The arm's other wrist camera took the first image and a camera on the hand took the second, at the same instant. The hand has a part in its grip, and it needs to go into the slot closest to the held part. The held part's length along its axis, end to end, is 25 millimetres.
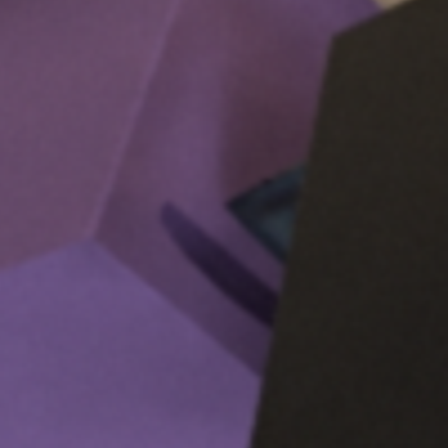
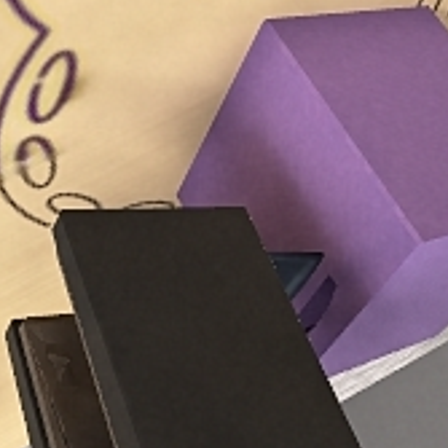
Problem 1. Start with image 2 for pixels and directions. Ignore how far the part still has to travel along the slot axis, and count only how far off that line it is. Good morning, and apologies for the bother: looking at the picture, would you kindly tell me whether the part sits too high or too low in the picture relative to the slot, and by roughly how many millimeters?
Too high, by 5 mm

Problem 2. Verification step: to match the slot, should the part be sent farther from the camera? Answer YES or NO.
YES

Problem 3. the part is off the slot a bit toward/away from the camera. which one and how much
toward, 2 mm

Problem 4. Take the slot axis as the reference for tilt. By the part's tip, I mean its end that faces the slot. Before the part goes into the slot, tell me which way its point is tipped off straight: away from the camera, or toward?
Toward

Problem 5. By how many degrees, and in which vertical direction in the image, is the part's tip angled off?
14° down

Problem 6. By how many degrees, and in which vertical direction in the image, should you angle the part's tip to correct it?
14° up
